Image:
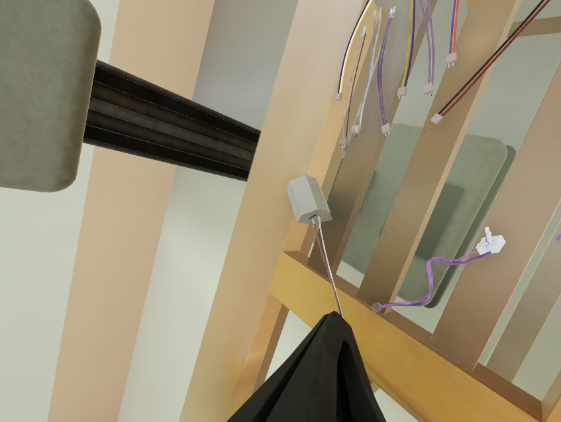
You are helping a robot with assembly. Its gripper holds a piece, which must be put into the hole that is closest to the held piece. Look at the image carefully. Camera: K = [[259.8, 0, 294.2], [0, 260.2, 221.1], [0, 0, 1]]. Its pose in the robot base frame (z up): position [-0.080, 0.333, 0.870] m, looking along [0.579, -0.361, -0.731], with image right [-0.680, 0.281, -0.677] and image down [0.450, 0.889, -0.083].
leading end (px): [315, 217]
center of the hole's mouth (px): [312, 216]
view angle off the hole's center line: 69 deg
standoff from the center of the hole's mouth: 4 mm
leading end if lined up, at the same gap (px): [313, 221]
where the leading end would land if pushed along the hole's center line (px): [314, 213]
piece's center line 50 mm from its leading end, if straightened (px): [339, 285]

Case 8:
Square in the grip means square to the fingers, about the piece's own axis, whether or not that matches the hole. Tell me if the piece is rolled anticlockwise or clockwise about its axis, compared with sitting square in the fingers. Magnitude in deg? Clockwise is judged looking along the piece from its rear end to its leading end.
Can't tell exactly from this view: probably between 37 deg clockwise and 17 deg anticlockwise. A closer look or another angle would help.

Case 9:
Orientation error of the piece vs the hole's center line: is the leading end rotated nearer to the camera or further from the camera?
further

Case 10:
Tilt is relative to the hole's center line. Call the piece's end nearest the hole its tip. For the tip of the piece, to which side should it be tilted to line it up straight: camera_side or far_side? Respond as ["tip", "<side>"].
["tip", "camera_side"]

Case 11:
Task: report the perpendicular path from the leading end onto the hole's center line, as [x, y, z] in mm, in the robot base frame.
[4.9, 0.0, -3.6]

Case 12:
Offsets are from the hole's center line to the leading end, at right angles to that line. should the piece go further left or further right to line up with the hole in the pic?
further left

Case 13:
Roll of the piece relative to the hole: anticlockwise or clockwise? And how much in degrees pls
Unclear from this view: somewhere between 62 deg clockwise and 8 deg clockwise. A closer look or another angle would help.

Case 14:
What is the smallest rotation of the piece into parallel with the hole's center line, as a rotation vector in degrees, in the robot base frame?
[-18, 0, -6]

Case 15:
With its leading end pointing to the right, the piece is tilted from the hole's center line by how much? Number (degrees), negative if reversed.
5

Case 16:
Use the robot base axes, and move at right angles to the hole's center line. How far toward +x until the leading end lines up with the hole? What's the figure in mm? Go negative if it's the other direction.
5

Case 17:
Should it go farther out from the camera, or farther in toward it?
Farther out from the camera, 6 mm.

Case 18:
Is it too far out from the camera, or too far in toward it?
Too far in toward the camera, 6 mm.
